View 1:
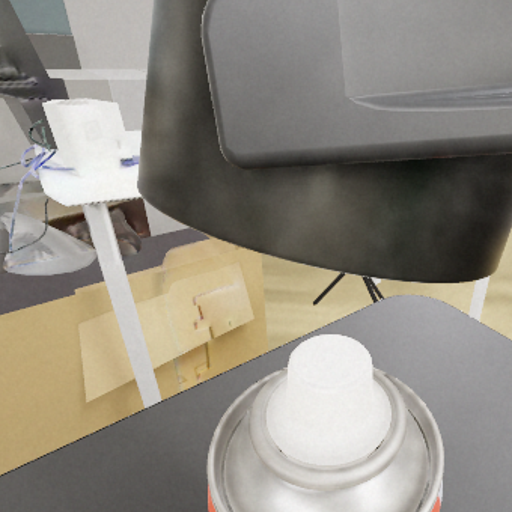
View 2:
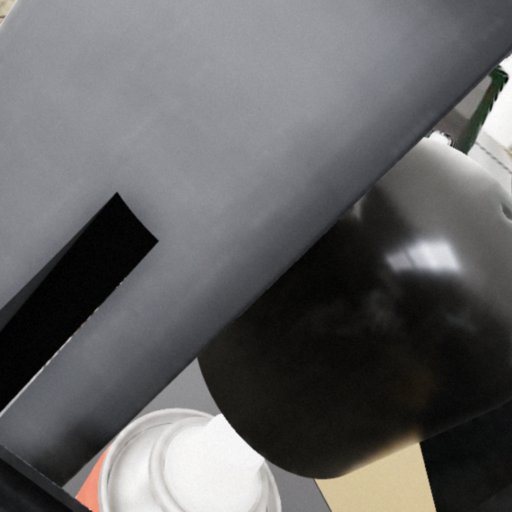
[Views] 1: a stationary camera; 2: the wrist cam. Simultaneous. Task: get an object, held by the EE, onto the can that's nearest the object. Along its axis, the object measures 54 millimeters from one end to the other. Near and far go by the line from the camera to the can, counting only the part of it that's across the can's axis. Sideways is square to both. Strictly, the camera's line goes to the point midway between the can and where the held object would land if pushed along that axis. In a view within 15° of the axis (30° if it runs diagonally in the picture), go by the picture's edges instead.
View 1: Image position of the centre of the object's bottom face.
[329, 214]
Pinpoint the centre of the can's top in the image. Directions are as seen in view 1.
[331, 358]
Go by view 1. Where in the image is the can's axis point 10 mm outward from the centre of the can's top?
[332, 316]
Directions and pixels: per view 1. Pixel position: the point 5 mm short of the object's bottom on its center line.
[336, 182]
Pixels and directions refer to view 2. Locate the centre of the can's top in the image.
[238, 439]
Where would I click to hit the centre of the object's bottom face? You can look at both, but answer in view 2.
[297, 353]
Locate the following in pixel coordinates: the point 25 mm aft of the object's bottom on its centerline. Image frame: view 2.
[380, 298]
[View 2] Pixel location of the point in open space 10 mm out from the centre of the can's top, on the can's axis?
[258, 414]
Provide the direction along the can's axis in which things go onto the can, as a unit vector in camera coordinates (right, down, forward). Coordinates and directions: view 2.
[-0.50, 0.73, 0.46]
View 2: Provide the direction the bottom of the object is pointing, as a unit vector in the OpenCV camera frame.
[-0.63, 0.53, 0.57]
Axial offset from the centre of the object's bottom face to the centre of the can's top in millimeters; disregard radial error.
30.2 mm
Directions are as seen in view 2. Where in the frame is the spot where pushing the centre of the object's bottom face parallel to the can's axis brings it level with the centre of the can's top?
[234, 434]
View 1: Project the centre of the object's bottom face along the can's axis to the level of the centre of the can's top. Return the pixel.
[327, 363]
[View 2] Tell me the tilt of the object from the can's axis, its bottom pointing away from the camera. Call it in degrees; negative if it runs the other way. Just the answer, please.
7
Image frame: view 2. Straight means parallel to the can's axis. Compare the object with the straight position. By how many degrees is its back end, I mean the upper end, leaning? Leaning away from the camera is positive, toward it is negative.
-7°
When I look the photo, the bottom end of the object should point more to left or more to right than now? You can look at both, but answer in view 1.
right
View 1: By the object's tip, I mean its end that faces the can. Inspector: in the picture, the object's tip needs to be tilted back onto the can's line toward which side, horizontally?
Right
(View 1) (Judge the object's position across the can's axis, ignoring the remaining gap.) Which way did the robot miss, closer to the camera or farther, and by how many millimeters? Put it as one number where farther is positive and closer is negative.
-1.3 mm
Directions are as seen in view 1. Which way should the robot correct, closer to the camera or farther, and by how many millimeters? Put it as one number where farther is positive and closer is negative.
+1.3 mm
